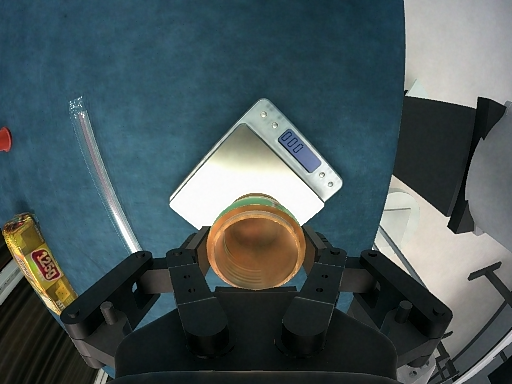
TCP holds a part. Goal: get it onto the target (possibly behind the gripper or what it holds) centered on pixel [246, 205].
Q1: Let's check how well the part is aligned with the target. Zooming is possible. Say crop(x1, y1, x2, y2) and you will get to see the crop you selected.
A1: crop(90, 0, 390, 300)
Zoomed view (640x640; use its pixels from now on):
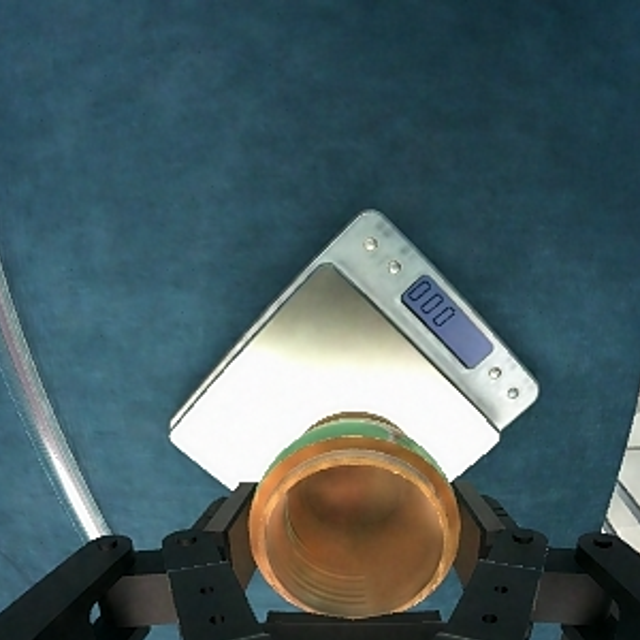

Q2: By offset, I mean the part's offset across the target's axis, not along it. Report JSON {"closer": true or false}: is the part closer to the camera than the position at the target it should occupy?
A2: {"closer": false}

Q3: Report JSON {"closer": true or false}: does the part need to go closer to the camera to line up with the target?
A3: {"closer": true}

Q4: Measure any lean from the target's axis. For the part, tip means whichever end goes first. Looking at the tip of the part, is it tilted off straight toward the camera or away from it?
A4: Away

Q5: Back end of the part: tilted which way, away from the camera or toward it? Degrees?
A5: Toward the camera, 10°
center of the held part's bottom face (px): (354, 475)
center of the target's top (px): (333, 439)
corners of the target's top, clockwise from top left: (326, 257), (506, 438), (339, 570), (163, 437)
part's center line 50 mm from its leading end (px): (354, 545)
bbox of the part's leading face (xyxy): [287, 410, 420, 534]
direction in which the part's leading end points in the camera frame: [0.00, -0.25, 0.97]
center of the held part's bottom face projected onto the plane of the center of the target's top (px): (353, 448)
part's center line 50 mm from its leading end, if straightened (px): (356, 571)
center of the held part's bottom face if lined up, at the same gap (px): (331, 465)
